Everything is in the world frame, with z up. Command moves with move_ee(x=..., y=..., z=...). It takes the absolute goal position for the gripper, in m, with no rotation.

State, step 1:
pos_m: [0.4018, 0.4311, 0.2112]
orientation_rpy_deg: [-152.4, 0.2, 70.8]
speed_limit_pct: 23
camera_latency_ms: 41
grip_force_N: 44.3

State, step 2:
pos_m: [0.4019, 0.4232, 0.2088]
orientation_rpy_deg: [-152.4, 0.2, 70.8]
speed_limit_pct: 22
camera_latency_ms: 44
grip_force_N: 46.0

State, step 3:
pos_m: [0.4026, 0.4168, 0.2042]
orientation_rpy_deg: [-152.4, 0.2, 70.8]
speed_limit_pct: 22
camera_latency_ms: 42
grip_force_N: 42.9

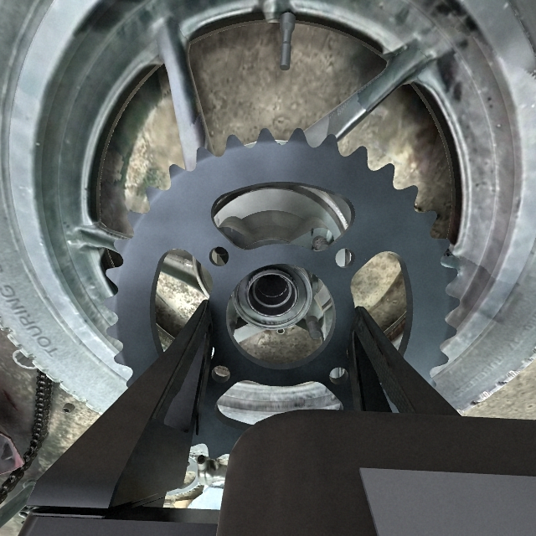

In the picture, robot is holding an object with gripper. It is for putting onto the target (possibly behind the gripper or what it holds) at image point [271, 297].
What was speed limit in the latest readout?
22%
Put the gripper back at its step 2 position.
move_ee(x=0.4019, y=0.4232, z=0.2088)
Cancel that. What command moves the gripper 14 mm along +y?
move_ee(x=0.4026, y=0.4308, z=0.2042)
